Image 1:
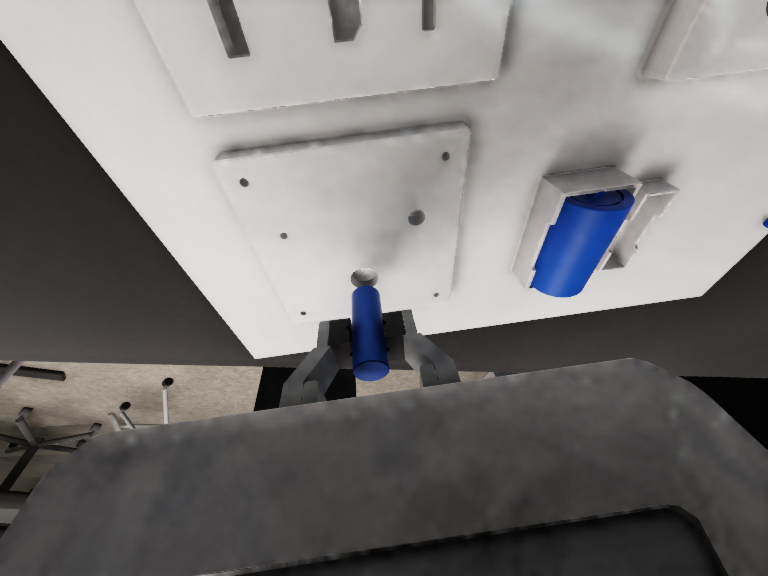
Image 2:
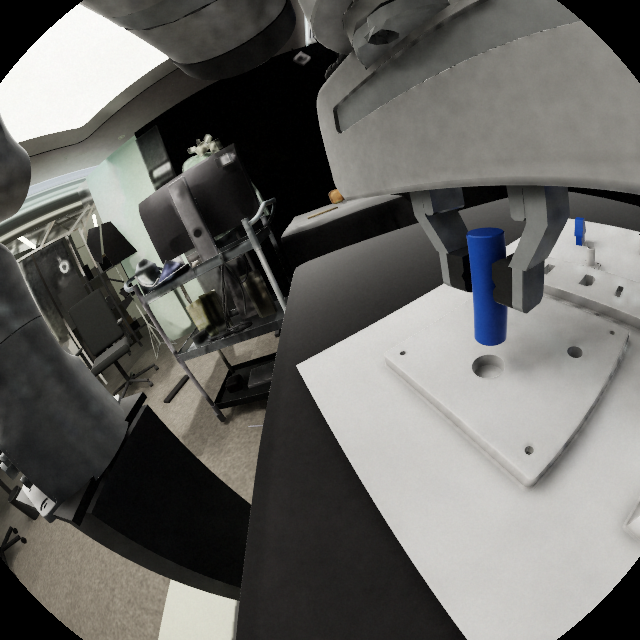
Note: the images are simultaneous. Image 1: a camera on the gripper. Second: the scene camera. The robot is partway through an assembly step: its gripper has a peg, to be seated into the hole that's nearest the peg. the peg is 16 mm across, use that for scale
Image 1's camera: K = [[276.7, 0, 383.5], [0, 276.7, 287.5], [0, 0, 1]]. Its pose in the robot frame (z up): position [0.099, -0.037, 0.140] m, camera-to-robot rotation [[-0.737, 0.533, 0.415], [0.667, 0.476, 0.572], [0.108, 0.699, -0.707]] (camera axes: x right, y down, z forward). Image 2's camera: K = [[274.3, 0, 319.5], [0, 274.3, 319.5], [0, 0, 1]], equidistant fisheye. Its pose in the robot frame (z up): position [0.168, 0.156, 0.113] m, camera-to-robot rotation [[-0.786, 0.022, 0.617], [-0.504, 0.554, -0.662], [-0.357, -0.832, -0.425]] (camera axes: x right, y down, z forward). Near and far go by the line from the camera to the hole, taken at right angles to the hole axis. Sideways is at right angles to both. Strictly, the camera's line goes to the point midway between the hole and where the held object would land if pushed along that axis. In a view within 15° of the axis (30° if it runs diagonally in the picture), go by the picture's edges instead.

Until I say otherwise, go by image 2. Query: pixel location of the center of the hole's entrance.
[488, 365]
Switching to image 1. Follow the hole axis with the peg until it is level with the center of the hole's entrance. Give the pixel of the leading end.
[364, 276]
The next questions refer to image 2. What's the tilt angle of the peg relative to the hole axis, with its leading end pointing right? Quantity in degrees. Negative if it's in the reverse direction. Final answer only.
-2.5
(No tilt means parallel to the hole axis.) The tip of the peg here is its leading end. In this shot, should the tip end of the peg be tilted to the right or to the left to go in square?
It should be tilted to the right.
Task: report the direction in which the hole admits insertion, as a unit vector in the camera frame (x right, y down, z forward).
[0.36, 0.83, 0.42]
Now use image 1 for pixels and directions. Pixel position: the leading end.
[365, 295]
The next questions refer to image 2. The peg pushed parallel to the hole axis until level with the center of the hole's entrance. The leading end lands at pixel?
[490, 363]
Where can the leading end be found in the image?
[490, 336]
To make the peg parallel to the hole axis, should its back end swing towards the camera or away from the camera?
towards
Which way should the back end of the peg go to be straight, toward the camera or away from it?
Toward the camera, by 3.1°.
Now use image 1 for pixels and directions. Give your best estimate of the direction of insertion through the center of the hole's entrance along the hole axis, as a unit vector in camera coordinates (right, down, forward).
[-0.11, -0.70, 0.71]
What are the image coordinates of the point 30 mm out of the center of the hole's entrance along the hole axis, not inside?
[368, 316]
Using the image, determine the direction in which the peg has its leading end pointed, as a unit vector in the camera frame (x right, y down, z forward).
[-0.10, -0.65, 0.75]
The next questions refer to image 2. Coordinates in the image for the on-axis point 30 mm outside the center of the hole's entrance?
[486, 314]
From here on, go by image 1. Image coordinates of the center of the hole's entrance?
[364, 278]
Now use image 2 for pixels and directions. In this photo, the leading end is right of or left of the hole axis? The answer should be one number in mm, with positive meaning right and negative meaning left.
1
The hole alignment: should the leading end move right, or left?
left
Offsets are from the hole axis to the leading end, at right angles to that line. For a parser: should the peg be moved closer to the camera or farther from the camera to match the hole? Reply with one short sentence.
It should be moved closer to the camera.
